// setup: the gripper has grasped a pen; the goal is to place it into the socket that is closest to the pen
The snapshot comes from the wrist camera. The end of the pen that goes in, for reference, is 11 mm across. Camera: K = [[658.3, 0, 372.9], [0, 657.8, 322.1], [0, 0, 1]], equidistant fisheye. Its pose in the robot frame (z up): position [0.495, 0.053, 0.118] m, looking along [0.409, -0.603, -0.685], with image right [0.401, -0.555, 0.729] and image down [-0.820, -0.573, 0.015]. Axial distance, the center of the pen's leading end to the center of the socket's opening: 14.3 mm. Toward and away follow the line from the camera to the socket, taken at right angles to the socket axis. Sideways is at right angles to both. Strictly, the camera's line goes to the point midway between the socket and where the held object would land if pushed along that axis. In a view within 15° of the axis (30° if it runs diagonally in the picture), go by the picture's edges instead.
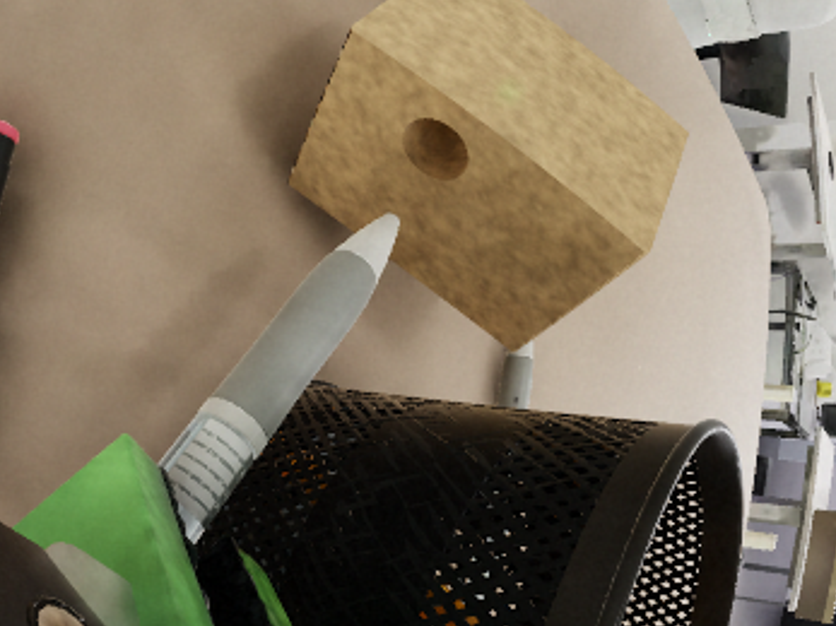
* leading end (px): [392, 219]
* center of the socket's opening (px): [435, 149]
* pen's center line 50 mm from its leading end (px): [237, 419]
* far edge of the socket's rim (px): [419, 169]
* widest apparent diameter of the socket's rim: 74 px
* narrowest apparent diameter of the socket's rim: 53 px
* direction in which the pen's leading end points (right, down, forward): [0.46, -0.67, 0.59]
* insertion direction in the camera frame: [0.50, -0.69, 0.52]
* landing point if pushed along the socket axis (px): [426, 177]

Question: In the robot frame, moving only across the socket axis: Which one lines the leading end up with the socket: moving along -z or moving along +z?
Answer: +z

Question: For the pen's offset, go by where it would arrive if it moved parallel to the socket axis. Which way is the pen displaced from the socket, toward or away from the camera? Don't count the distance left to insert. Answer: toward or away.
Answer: away

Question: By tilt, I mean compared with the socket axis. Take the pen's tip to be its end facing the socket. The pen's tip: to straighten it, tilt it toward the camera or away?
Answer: Toward, by 5°.

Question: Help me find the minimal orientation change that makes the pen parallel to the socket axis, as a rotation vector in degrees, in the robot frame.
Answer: [-1, -4, 2]

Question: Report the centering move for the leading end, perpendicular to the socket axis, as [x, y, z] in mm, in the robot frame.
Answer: [1.1, 5.6, 5.3]

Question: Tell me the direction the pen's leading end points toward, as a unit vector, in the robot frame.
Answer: [0.97, -0.23, -0.07]
